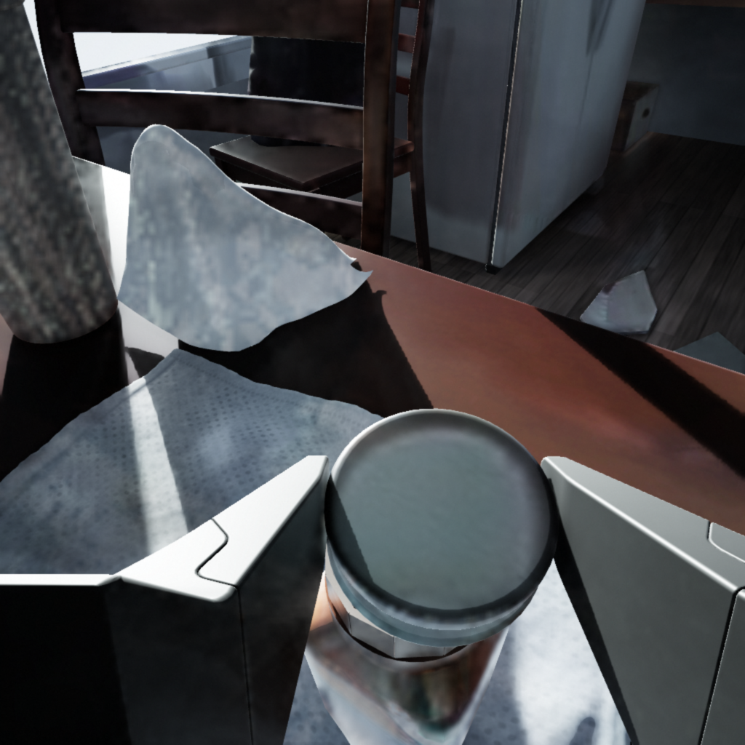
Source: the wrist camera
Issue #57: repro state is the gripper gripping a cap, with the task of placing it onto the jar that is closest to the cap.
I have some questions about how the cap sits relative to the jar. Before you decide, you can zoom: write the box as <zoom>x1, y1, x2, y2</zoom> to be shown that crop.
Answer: <zoom>250, 310, 660, 720</zoom>
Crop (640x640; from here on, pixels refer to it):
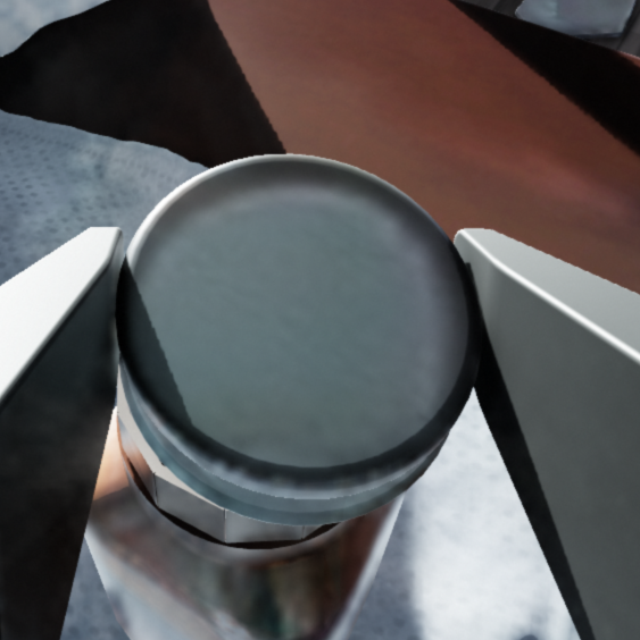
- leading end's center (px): (287, 344)
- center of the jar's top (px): (252, 372)
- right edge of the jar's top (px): (392, 384)
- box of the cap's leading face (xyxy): [118, 204, 459, 526]
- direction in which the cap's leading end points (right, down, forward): [0.00, 0.66, 0.75]
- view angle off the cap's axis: 26°
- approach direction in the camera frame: [0.03, 0.76, 0.65]
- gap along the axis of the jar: 7 mm
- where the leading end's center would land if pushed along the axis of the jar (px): (285, 374)
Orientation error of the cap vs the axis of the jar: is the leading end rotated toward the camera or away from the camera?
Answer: away
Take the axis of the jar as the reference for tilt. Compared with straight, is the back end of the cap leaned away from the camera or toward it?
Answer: Toward the camera
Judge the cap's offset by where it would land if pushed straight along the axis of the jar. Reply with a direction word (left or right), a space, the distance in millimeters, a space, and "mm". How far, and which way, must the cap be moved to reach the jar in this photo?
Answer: left 4 mm
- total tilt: 9°
